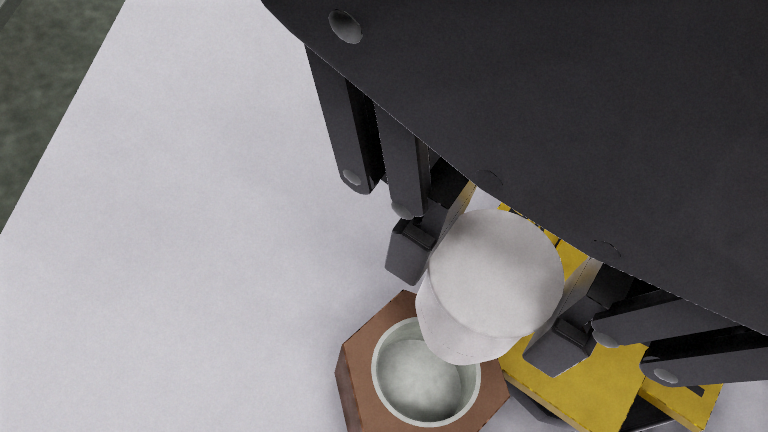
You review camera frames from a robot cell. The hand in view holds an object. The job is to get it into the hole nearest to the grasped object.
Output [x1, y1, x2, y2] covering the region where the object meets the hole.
[290, 142, 580, 432]
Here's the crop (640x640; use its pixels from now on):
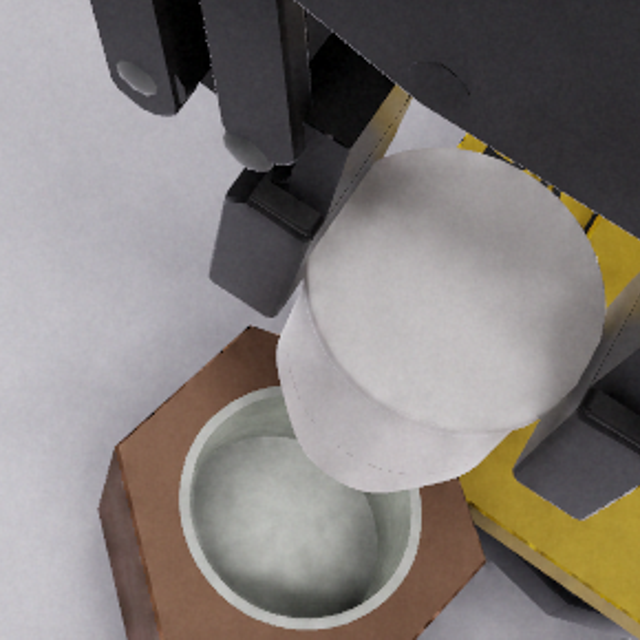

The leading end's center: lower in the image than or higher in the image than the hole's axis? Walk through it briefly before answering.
Leading end at (389, 380), hole at (301, 502)
Gap along the axis ≈ 16.4 mm
Pushed straight in, it lands at (353, 429)
Its miss has a component of 75.6 px up in the image
Scale that way ≈ 9.1 px/mm
Offset = 75.6 / 9.1 = 8.3 mm
Answer: Higher
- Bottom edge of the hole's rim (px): (304, 619)
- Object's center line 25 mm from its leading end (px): (454, 286)
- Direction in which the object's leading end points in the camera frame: [-0.11, 0.45, 0.89]
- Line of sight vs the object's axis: 23 degrees
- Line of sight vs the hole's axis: 18 degrees
